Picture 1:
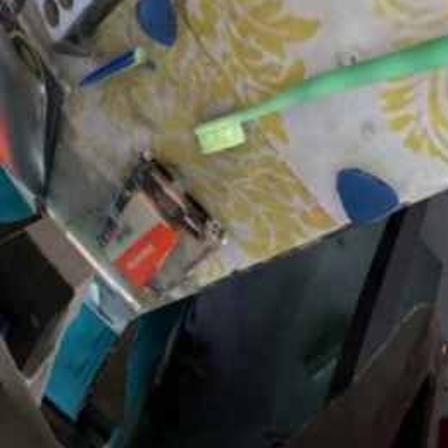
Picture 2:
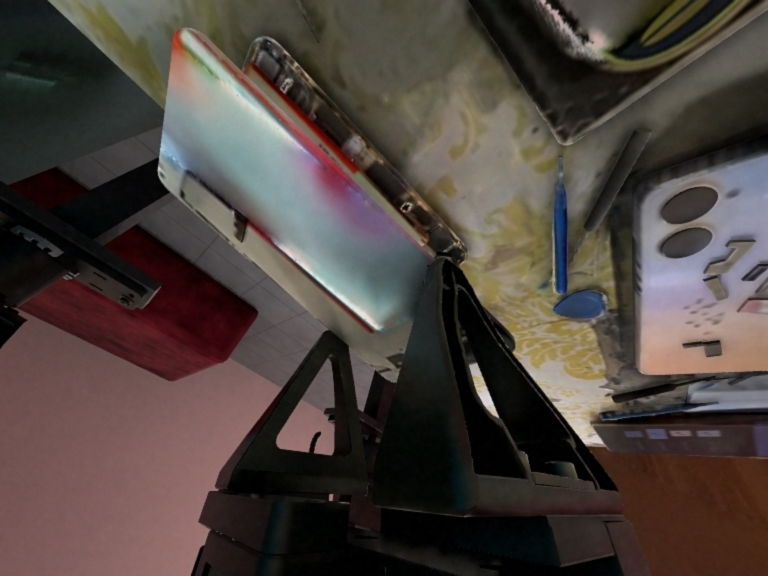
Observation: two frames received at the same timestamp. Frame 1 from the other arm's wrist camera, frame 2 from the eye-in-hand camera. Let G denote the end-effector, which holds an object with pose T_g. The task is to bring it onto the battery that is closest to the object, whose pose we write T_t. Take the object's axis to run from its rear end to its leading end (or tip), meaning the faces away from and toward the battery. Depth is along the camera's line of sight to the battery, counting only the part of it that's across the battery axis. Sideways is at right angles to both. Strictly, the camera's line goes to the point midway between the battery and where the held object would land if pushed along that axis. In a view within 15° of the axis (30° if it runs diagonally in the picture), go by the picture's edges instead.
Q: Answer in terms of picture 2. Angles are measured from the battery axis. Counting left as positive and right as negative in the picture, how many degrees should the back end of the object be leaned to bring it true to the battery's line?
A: -9°
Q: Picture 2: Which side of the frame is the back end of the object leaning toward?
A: Left
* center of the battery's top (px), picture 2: [326, 192]
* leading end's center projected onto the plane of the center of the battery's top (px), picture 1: [128, 225]
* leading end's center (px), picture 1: [85, 278]
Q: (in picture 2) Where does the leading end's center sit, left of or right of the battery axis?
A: right
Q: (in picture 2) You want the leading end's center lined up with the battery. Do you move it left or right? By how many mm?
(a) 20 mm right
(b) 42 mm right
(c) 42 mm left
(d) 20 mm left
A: d
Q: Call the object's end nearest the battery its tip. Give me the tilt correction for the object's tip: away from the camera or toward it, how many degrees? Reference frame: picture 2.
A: Toward the camera, 3°
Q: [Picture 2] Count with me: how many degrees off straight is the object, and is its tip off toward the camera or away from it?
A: 3 degrees, away from the camera.
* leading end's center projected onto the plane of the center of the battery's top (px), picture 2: [366, 198]
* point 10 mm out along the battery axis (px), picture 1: [130, 258]
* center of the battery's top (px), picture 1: [138, 249]
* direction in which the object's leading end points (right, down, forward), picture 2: [0.33, -0.59, 0.73]
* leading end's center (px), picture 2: [333, 256]
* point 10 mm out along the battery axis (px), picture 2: [320, 200]
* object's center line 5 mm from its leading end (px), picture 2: [328, 262]
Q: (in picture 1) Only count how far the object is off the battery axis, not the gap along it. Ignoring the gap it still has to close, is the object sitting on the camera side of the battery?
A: Yes
